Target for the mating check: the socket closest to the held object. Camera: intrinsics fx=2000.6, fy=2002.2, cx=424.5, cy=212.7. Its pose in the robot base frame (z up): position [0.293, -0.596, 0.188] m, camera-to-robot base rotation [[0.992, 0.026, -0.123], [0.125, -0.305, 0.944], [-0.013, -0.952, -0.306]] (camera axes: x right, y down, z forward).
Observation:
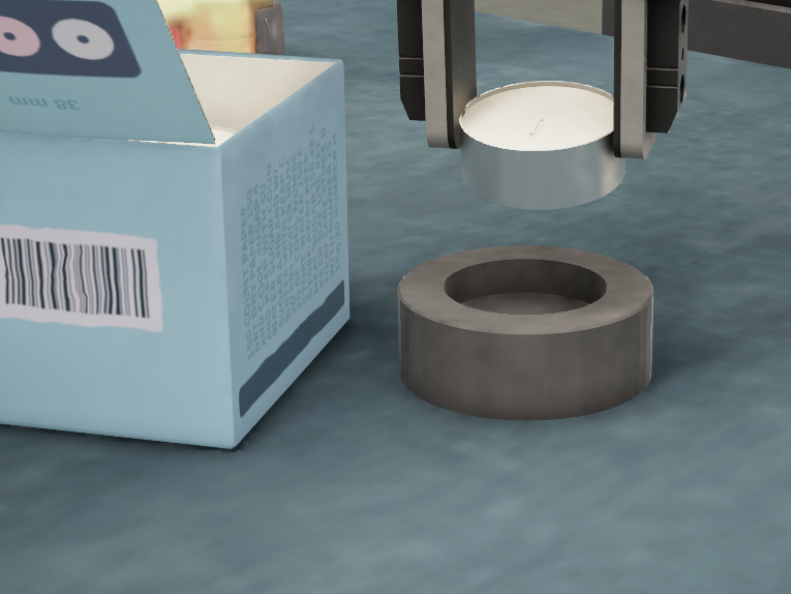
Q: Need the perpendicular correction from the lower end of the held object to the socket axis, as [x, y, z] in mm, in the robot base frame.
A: [-5.1, 10.3, 0.0]
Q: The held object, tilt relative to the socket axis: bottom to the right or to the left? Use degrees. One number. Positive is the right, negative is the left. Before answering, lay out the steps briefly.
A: Bottom at (543, 173)
10 mm back along its center line: (542, 134)
If it were straight, that would be at (544, 131)
The difference has a component of 1.8 px to the left
At about 4.34 px/mm, that's 1.8 / 4.34 = 0.4 mm
Its back end leans asin(0.4 / 10) = 2° that way, so its bottom points to the right
Final answer: 2
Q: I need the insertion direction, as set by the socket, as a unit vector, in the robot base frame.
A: [0.00, 0.00, -1.00]
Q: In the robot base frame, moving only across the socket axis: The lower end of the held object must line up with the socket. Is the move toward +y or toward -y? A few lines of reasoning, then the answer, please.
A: Move to the right ≈ -4.3 mm, along [1.00, 0.07, 0.00]
Move away from the viewer ≈ 10.7 mm, along [-0.07, 1.00, 0.00]
y: -4.3 × 0.07 + 10.7 × 1.0 = 10.4 mm
Final answer: +y
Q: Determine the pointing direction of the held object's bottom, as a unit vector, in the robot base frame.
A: [0.03, 0.18, -0.98]
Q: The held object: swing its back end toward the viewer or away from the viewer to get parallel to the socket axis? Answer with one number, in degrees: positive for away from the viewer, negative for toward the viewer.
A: 10
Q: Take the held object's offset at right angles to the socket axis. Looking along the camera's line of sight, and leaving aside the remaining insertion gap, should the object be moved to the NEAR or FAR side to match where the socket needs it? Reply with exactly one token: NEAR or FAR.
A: FAR
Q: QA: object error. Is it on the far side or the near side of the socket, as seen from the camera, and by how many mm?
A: Near side, 10.7 mm
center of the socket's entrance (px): (525, 285)
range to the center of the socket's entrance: 48.7 cm
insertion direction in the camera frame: [0.01, 0.95, 0.31]
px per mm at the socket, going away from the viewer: 1.4
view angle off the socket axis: 70 degrees
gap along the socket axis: 31.7 mm
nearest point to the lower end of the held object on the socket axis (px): (525, 160)
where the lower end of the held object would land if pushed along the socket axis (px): (543, 301)
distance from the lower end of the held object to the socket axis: 11.5 mm
